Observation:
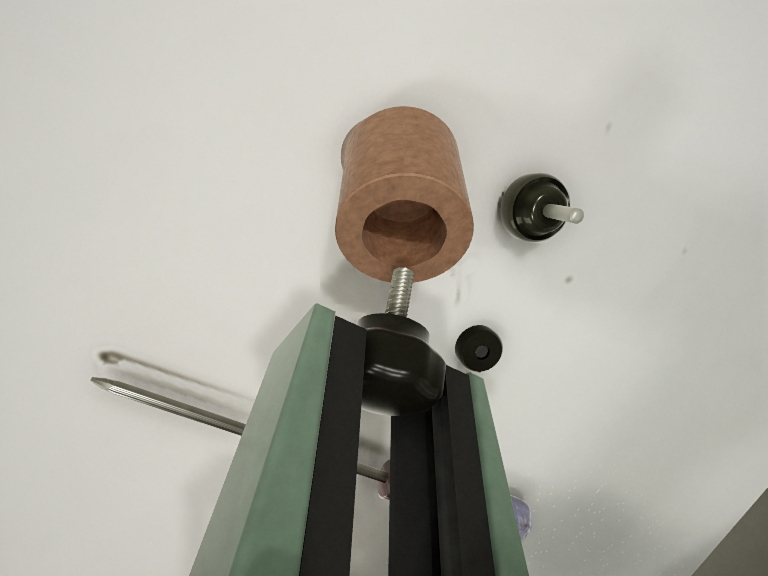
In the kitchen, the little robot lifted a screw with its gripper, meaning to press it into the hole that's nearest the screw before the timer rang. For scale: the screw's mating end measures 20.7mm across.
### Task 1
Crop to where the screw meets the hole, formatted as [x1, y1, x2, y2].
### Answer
[300, 160, 620, 480]
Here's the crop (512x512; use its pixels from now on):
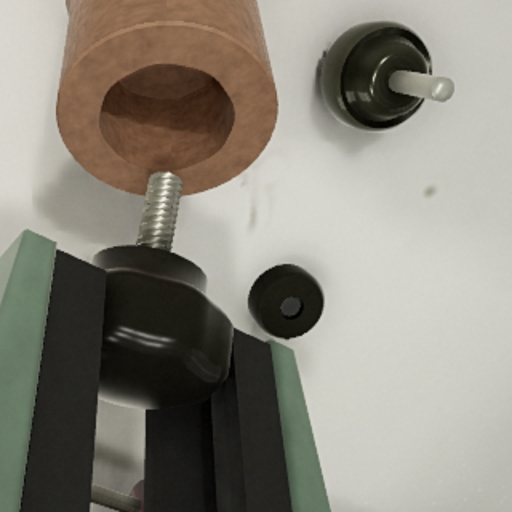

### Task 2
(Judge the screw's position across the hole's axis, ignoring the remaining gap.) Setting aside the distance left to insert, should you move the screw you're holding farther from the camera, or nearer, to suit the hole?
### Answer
Nearer

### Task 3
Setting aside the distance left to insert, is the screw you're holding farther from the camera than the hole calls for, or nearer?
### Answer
Farther

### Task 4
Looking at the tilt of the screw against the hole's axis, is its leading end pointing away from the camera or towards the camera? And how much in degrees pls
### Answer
Towards, 11.3°

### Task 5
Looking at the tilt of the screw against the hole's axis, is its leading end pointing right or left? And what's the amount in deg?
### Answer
Right, 10.0°

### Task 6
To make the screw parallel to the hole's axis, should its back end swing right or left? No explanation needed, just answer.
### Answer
Right

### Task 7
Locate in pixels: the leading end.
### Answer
[165, 182]

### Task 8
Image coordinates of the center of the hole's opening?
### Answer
[166, 120]

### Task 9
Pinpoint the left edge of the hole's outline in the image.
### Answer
[98, 123]

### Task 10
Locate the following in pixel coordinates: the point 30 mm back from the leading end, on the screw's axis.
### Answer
[133, 355]

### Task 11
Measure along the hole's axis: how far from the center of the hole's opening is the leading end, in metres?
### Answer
0.0126 m

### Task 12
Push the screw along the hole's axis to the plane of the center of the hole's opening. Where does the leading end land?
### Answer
[164, 132]
